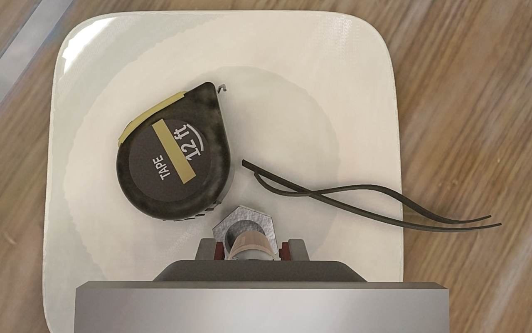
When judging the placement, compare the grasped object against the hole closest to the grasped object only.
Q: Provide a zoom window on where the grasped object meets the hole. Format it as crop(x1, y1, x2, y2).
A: crop(180, 210, 290, 320)
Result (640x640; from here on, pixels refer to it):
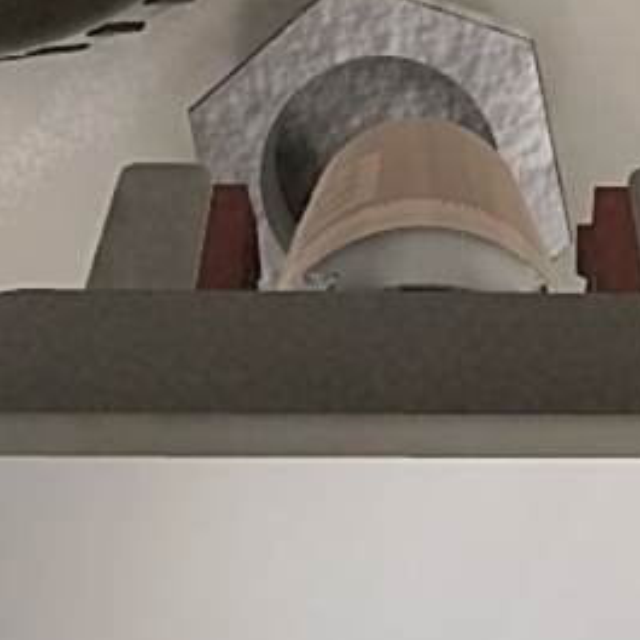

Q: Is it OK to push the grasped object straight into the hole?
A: Not yet. Move the grasped object 3.3 mm to the left and 3.0 mm toward the top of the picture. Then slide it straight in.

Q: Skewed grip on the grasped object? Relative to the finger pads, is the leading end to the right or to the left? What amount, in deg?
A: 0°
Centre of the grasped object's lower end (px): [417, 227]
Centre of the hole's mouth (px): [380, 177]
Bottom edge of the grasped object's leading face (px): [417, 339]
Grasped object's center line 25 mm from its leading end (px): [418, 283]
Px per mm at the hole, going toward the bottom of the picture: 11.7
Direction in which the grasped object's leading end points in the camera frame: [-0.04, 0.08, 1.00]
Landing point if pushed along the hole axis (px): [418, 212]
